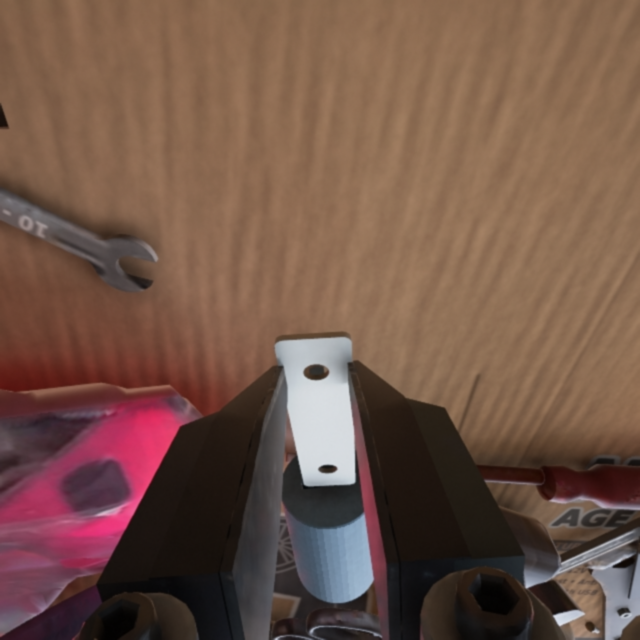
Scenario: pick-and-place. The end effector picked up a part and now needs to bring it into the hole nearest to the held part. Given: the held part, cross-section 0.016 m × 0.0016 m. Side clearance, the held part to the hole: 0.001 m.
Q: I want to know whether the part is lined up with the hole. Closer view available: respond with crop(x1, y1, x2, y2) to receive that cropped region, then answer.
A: crop(140, 310, 380, 550)
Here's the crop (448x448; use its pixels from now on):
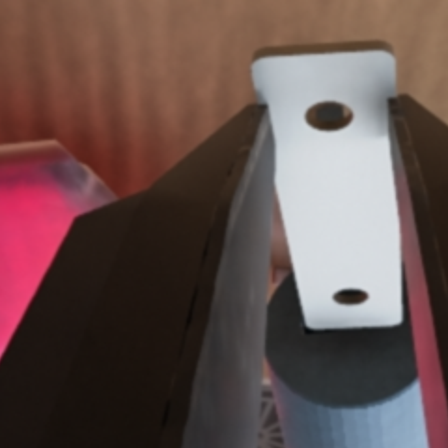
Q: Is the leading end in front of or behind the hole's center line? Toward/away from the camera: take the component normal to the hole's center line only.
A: in front
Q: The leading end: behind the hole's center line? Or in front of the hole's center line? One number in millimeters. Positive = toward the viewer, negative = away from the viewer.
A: 6.1
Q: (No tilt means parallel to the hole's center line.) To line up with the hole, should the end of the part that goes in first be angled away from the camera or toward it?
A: toward
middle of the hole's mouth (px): [351, 320]
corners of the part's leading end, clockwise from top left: [307, 320], [400, 315], [401, 325], [307, 329]
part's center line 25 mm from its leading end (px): [345, 247]
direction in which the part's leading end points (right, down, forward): [0.07, 0.70, 0.71]
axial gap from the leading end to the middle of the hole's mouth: 7.9 mm
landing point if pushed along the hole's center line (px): [357, 350]
